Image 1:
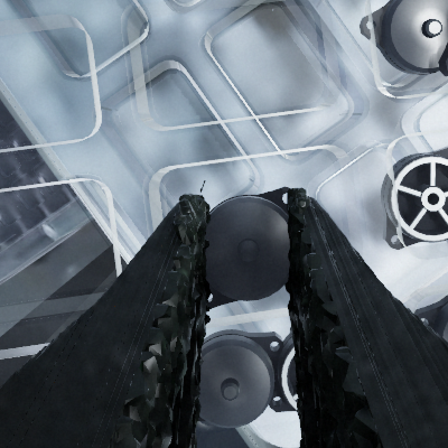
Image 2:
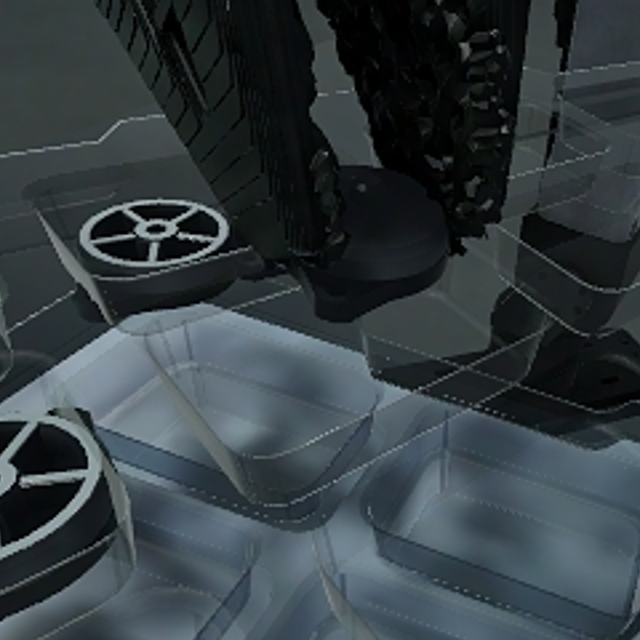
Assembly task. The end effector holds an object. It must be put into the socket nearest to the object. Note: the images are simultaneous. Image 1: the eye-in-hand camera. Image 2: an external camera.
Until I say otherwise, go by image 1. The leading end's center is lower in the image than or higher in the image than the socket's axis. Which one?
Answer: Lower
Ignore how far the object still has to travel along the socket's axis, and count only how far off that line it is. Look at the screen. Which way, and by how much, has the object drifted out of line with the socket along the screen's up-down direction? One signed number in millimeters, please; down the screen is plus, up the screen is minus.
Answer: +3.8 mm
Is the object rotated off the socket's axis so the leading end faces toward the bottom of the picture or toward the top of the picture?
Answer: Down
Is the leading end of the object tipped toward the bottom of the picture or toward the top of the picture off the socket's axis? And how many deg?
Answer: 5° down
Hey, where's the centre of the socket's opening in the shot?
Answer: (256, 220)
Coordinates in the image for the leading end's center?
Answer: (247, 245)
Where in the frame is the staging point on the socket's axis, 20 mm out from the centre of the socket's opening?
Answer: (260, 237)
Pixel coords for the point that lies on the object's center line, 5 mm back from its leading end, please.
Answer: (248, 248)
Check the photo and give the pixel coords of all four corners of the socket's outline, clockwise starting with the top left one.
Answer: (142, 168), (350, 140), (368, 270), (160, 301)
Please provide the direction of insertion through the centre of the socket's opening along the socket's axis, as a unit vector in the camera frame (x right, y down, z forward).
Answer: [-0.04, 0.02, 1.00]
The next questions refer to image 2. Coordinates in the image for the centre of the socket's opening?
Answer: (365, 315)
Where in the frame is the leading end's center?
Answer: (365, 248)
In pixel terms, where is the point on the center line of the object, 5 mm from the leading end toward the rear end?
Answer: (366, 211)
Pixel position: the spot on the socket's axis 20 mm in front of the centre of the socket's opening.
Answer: (364, 154)
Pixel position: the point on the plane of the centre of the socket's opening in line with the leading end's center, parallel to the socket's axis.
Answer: (365, 294)
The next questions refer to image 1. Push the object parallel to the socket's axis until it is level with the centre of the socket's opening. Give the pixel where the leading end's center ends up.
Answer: (247, 239)
